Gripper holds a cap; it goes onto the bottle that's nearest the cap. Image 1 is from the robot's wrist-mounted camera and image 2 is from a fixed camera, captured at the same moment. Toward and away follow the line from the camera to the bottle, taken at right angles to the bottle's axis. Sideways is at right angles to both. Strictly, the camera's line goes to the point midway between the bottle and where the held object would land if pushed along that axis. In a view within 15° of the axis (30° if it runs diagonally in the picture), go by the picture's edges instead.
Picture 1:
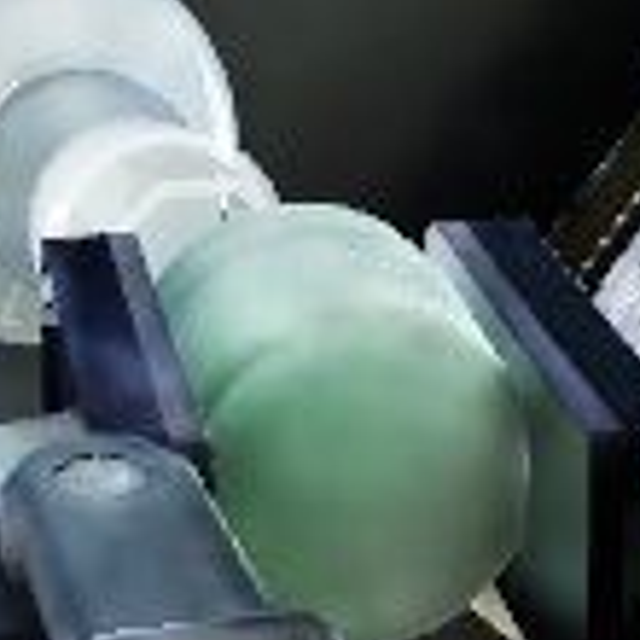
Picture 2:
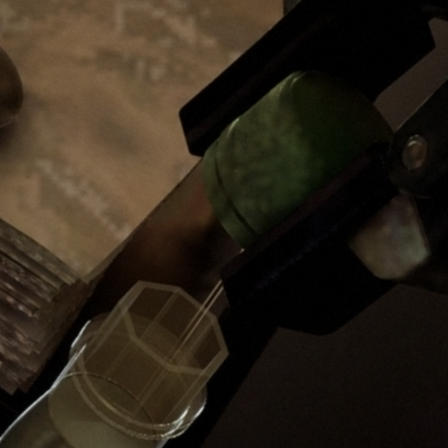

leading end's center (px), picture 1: (293, 359)
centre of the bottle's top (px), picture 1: (201, 285)
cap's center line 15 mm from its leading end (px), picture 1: (339, 453)
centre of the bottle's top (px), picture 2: (174, 328)
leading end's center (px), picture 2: (263, 206)
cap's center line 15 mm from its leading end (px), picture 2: (326, 152)
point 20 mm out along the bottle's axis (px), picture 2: (234, 249)
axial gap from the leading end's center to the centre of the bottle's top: 32.8 mm
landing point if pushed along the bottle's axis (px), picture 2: (162, 338)
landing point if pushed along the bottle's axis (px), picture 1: (172, 253)

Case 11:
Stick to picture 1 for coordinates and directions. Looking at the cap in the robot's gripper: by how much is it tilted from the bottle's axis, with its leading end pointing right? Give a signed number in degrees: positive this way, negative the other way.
7

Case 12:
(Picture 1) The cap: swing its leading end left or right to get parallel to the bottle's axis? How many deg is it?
left, 7°

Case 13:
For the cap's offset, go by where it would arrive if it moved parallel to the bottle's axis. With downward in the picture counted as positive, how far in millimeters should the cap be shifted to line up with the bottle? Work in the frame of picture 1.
+3.0 mm

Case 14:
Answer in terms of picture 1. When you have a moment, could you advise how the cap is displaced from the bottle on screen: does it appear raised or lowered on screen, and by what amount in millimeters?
Raised, 3.0 mm

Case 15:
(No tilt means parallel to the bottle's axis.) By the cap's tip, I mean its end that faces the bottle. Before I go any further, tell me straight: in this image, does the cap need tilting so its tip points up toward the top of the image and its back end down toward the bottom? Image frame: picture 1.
No

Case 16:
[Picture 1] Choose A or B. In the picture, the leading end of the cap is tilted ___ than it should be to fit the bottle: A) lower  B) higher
B

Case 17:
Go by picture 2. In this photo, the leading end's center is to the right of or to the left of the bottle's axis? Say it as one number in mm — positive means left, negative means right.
0.4

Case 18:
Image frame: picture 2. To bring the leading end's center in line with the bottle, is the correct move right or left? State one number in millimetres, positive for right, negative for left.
0.4
